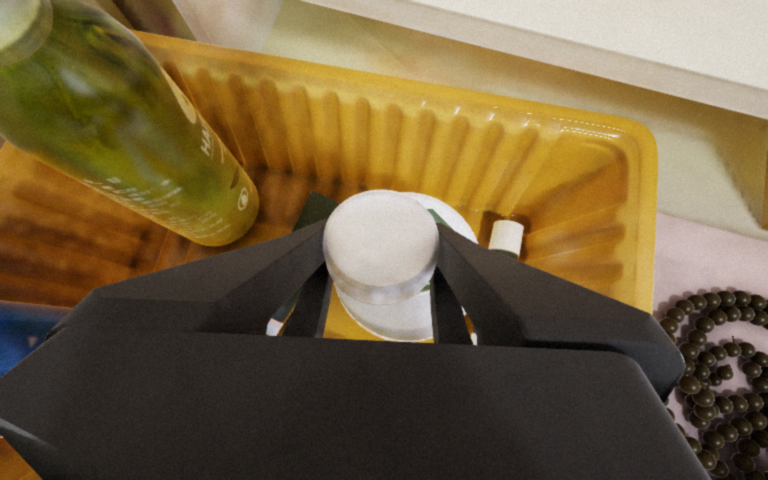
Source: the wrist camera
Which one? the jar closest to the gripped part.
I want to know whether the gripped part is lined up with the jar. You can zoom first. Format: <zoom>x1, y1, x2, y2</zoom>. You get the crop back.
<zoom>230, 100, 500, 370</zoom>
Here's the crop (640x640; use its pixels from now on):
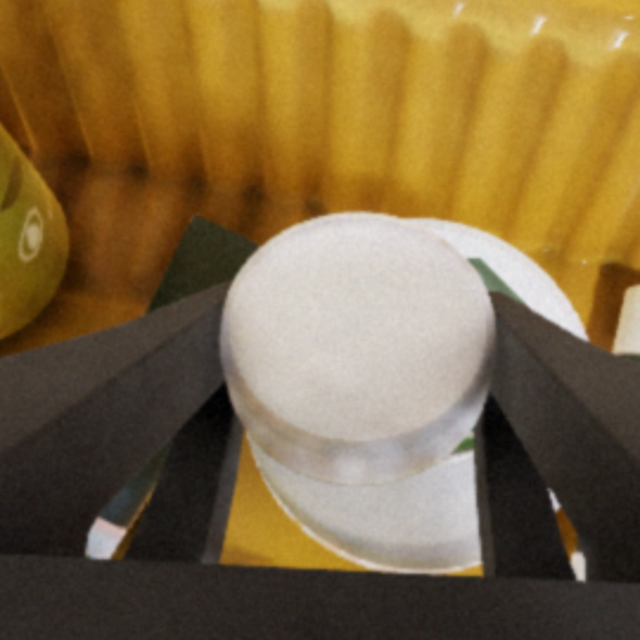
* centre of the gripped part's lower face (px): (358, 361)
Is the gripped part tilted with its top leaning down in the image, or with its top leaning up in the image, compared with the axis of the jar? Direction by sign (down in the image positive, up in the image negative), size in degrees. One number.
-16
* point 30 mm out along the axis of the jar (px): (466, 271)
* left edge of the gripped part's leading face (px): (225, 361)
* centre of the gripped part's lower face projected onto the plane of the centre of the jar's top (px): (358, 387)
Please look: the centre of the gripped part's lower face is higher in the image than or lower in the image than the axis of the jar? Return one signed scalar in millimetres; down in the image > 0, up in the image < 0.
6.4
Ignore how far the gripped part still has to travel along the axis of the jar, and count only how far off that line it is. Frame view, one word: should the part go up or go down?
up
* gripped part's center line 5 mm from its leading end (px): (358, 340)
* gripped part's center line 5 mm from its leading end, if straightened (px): (358, 351)
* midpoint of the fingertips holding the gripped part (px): (363, 328)
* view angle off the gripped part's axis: 29°
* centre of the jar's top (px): (442, 341)
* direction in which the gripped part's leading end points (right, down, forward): [-0.01, 0.51, 0.86]
